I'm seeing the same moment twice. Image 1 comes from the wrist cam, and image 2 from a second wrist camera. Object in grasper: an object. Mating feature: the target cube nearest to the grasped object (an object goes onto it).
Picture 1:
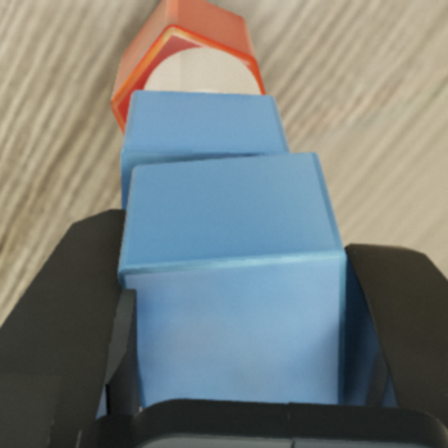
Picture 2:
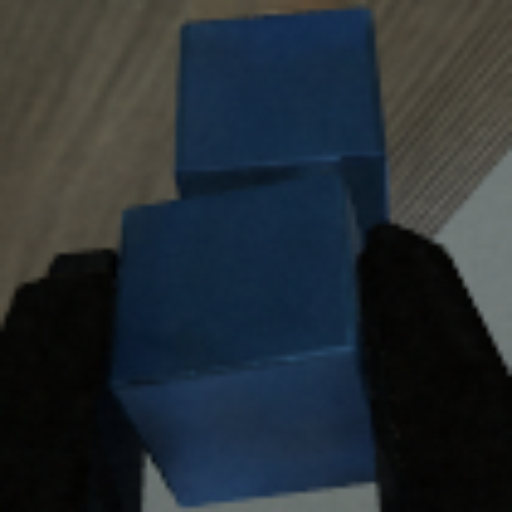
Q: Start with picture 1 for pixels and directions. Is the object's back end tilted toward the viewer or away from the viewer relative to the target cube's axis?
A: away

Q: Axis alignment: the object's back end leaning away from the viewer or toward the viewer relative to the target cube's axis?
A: away

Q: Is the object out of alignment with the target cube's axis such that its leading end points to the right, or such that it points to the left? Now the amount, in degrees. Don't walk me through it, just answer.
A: right, 1°

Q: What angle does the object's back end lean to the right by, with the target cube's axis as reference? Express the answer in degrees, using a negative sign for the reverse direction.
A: -1

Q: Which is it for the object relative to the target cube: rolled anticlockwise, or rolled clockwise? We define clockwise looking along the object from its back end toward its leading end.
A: anticlockwise

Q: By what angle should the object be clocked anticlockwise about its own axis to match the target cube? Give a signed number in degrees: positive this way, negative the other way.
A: -7

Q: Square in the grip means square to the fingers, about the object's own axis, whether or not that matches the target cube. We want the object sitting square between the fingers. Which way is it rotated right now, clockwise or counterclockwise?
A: Right now it's rotated counterclockwise, by 7°.

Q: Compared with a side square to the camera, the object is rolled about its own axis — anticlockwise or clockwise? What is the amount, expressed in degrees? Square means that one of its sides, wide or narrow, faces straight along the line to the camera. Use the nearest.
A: 0°
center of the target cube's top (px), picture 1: (203, 229)
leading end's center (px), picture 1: (231, 236)
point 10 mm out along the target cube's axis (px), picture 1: (204, 259)
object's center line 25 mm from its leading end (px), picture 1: (237, 331)
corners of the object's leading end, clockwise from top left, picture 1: (131, 162), (320, 149), (318, 301), (153, 312)
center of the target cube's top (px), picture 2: (287, 234)
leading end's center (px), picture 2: (256, 261)
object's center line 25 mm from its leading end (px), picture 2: (258, 411)
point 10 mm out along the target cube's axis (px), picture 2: (289, 292)
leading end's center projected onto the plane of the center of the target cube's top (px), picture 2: (255, 240)
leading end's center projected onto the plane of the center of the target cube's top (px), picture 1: (230, 225)

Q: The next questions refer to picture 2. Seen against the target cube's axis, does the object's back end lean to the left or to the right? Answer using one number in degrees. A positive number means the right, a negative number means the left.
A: 0

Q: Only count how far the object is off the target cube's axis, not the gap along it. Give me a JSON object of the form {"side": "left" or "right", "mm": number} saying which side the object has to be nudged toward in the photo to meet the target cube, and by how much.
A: {"side": "right", "mm": 4.5}

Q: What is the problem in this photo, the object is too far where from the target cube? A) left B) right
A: A
